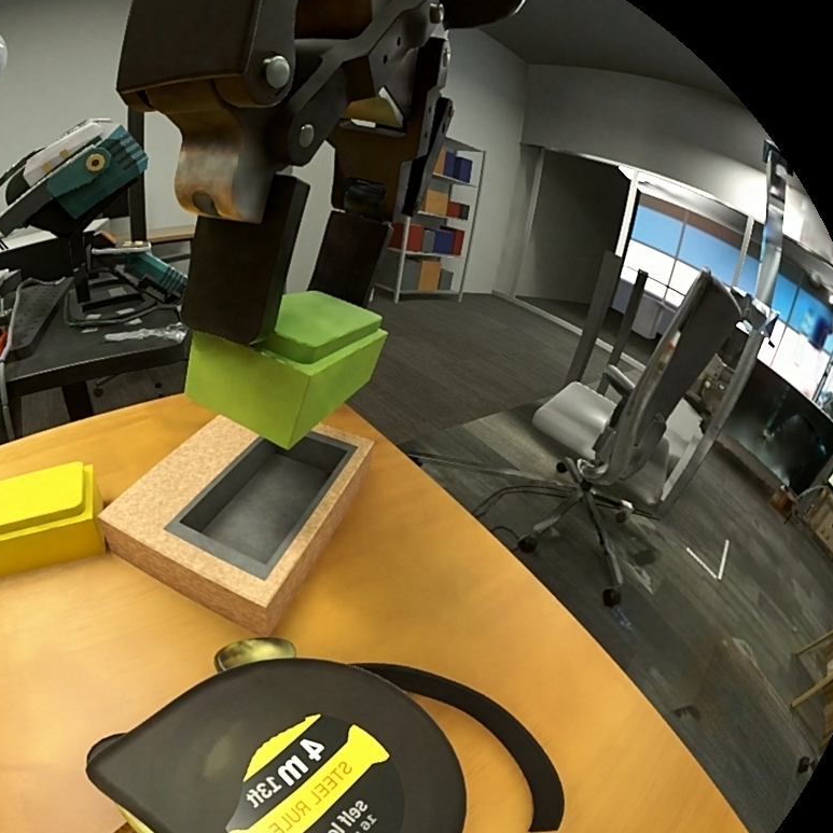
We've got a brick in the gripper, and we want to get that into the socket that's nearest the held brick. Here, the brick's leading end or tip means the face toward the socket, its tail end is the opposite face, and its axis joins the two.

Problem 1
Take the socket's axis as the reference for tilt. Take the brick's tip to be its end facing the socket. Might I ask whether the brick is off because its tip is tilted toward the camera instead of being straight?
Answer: Yes
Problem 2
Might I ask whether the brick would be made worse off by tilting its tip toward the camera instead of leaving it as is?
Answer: Yes
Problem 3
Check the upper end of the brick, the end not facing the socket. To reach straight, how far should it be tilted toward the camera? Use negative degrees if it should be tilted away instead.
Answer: 2°
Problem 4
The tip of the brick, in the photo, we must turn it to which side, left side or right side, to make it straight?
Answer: right
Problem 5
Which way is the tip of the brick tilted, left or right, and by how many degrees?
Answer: Left, 12 degrees
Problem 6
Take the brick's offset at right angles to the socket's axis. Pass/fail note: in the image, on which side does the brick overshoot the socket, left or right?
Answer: Right
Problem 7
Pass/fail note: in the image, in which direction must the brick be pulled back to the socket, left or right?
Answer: Left
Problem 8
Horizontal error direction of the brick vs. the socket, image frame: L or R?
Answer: R
